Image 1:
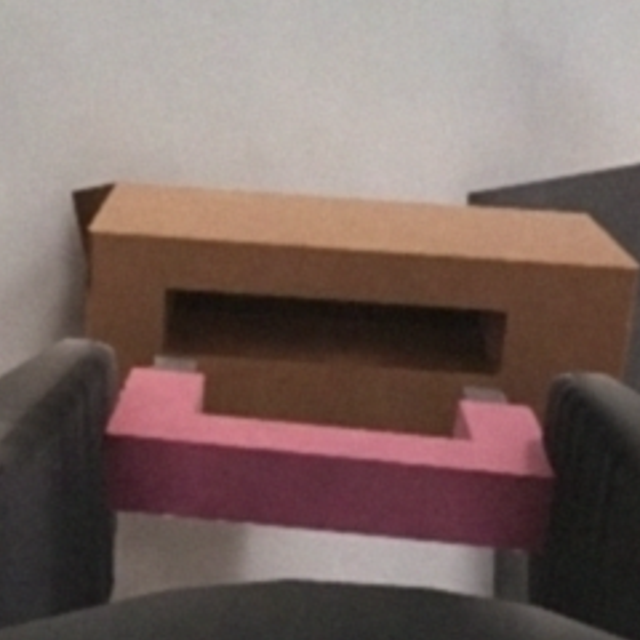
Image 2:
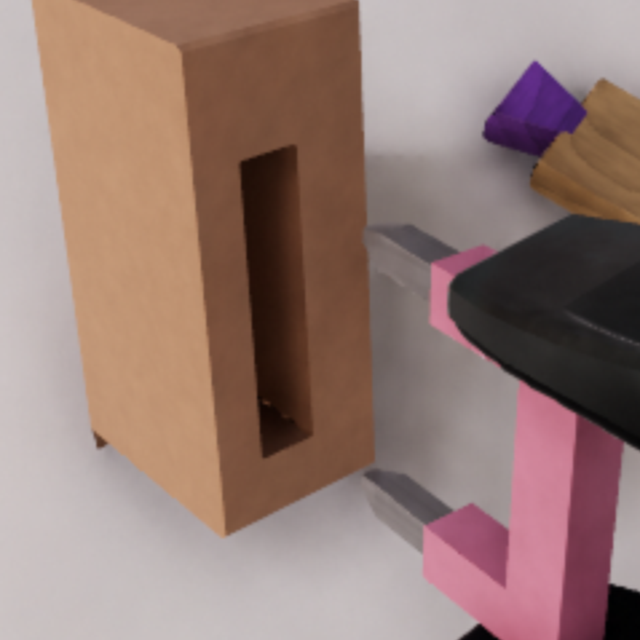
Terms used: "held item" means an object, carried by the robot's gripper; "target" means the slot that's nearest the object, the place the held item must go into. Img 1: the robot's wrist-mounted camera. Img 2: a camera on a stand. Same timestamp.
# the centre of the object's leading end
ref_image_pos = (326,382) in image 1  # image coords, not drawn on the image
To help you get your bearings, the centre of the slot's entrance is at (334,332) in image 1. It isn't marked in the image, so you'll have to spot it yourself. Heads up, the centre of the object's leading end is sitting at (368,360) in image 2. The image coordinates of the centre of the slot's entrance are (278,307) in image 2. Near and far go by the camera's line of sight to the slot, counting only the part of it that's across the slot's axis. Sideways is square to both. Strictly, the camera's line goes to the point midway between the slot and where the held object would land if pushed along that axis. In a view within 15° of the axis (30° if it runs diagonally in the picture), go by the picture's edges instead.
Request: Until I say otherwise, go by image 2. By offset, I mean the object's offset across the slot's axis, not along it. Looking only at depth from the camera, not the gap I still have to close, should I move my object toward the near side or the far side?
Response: Toward the near side.

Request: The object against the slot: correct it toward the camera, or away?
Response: toward the camera

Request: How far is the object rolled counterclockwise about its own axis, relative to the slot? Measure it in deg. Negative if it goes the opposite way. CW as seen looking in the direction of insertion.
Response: -2

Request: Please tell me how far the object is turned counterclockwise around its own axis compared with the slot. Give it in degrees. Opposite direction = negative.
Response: -2

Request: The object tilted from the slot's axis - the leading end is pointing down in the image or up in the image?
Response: up

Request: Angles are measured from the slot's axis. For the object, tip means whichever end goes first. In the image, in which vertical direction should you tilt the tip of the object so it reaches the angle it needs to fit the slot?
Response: Down

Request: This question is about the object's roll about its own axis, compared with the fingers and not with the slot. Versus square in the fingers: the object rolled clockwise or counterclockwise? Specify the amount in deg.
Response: 3° clockwise
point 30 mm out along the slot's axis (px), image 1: (343,402)
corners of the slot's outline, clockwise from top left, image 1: (165,288), (508,311), (500,375), (162,353)
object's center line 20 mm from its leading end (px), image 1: (327,431)
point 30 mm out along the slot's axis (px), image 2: (426,399)
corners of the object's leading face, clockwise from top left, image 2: (359,224), (379,218), (376,482), (358,491)
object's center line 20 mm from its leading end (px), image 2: (472,431)
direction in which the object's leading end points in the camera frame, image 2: [-0.65, -0.36, 0.67]
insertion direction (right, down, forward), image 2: [-0.67, -0.34, 0.66]
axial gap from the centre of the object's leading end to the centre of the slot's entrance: 16.6 mm
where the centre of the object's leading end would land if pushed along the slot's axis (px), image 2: (290,312)
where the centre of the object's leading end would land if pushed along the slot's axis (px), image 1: (322,345)

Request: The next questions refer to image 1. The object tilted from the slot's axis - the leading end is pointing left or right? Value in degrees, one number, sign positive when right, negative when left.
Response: 1

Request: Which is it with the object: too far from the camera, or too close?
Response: Too far from the camera, 1.5 mm.
